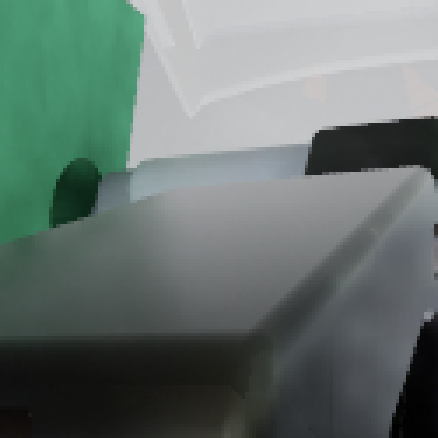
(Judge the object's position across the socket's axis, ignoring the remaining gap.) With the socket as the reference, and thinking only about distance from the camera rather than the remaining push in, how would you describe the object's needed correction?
Closer to the camera
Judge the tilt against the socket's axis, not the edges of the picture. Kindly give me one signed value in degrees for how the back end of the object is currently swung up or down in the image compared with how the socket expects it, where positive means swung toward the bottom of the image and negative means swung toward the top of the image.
-9°
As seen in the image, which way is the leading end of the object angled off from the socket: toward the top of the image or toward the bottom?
bottom
